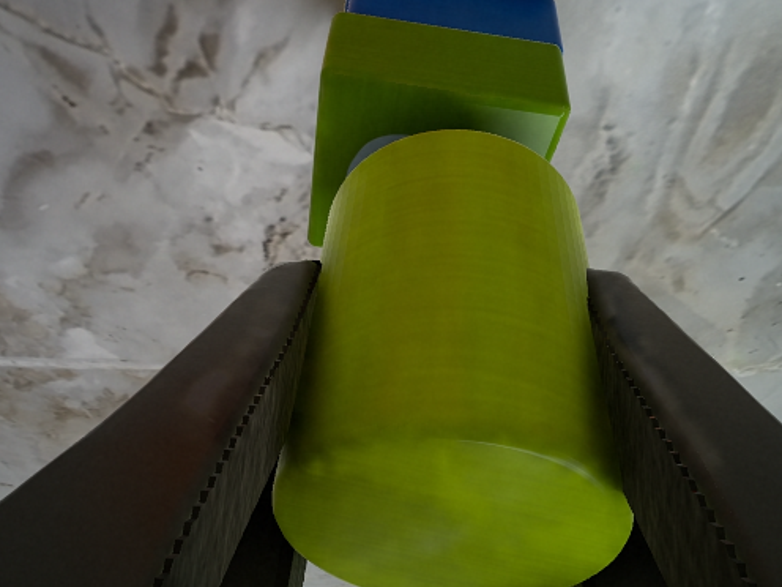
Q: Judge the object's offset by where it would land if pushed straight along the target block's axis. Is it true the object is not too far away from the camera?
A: Yes
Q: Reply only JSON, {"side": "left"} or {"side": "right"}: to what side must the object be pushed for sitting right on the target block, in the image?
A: {"side": "left"}
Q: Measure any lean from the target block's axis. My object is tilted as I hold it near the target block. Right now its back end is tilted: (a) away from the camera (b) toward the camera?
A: b
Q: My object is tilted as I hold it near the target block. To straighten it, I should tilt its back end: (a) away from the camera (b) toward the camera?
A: a
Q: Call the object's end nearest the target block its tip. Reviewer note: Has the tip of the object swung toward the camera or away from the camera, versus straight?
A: The tip has swung 5° away from the camera.
